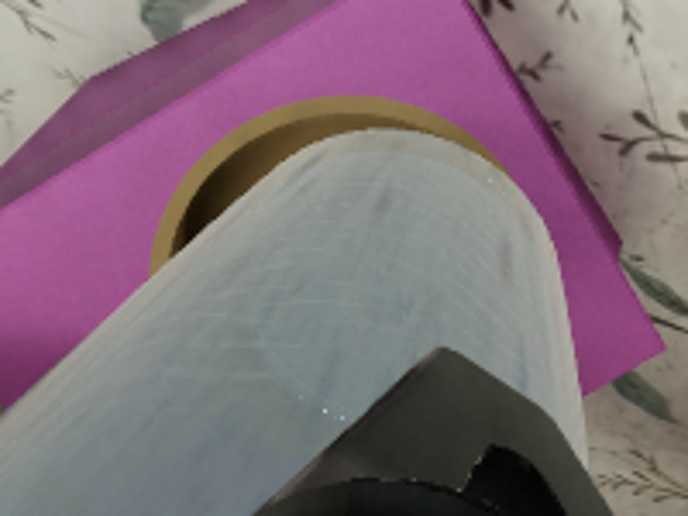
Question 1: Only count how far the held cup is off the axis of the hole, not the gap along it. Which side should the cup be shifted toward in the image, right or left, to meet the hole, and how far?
Left, 8.7 mm
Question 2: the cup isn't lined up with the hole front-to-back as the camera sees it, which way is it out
forward, toward the camera
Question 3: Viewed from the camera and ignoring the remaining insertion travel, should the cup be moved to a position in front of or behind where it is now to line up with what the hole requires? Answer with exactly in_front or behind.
behind
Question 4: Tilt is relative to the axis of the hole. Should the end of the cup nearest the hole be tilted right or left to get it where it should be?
left
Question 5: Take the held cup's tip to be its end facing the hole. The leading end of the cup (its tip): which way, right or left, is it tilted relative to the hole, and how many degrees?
Right, 13°
